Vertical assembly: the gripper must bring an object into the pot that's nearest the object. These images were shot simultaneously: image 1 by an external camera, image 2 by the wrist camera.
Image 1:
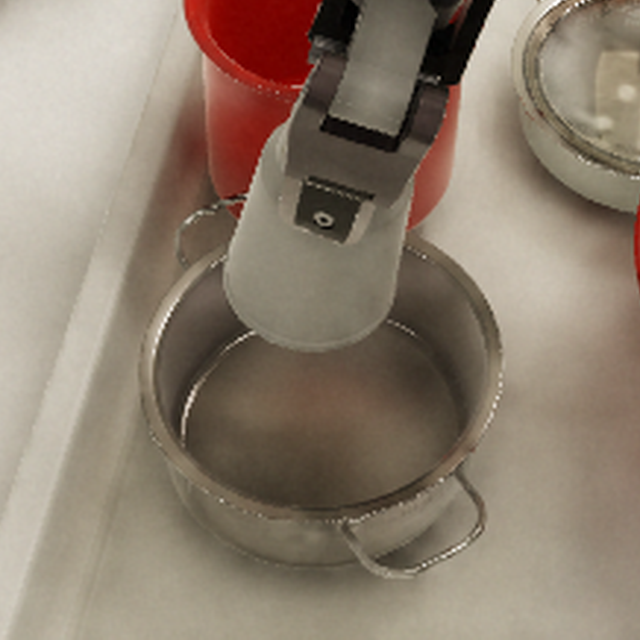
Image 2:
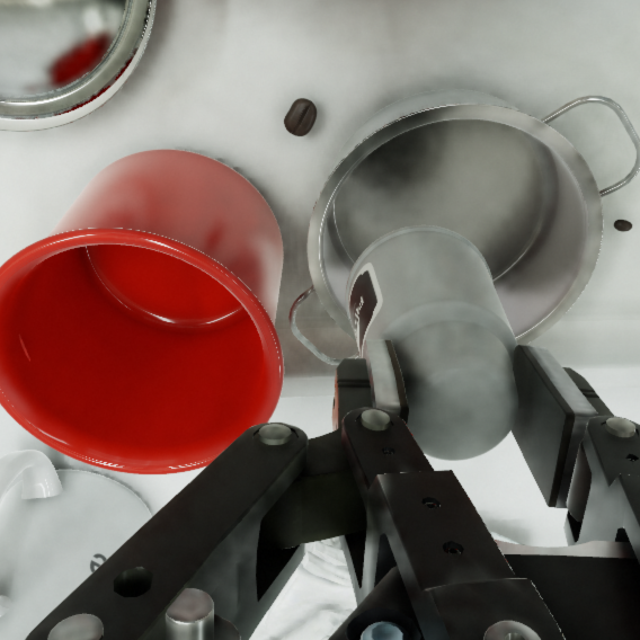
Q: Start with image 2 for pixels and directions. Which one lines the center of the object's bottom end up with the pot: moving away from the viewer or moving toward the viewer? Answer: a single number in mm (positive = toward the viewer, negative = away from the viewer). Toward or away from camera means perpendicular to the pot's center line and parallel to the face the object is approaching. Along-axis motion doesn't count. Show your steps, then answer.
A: Image 2: leading end at (418, 294), pot at (453, 251)
Image 1: leading end at (310, 277), pot at (324, 356)
Let g be the gap along the axis, d the offset away from image 2's camera, and s the offset to the right in image 2
s ≈ -14.5 mm
In image 2 it looks 10.0 mm out along the axis: 0.49 g + 0.87 d + 0.05 s = 10.0
In image 1 it looks 21.2 mm out along the axis: 0.55 g - 0.09 d - 0.83 s = 21.2
Solving: g = 17.1 mm, d = 2.7 mm
Answer: +2.7

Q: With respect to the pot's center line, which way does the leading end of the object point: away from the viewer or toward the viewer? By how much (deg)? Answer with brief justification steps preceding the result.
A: If it were straight, the object would be seen about 32° from end-on
It's seen about 25° from end-on
Its rear end leans 32 - 25 = 7° toward the viewer, so its leading end points away from the viewer
Answer: 7° away

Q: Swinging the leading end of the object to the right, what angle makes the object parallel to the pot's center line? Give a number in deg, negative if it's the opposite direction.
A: +4
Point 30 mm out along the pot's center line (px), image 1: (325, 291)
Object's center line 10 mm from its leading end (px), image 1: (315, 256)
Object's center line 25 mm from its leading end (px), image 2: (430, 329)
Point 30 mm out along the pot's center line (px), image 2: (468, 298)
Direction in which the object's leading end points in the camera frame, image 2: [-0.03, -0.42, 0.91]
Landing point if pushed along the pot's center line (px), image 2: (413, 268)
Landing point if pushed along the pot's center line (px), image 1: (309, 313)

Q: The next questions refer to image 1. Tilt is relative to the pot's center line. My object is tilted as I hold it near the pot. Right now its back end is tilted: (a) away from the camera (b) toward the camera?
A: b

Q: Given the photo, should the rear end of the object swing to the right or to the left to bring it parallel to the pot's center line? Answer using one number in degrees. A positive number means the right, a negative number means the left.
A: -8

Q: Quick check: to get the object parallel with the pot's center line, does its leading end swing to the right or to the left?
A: Right

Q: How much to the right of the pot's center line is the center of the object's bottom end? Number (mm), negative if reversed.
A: -4.2
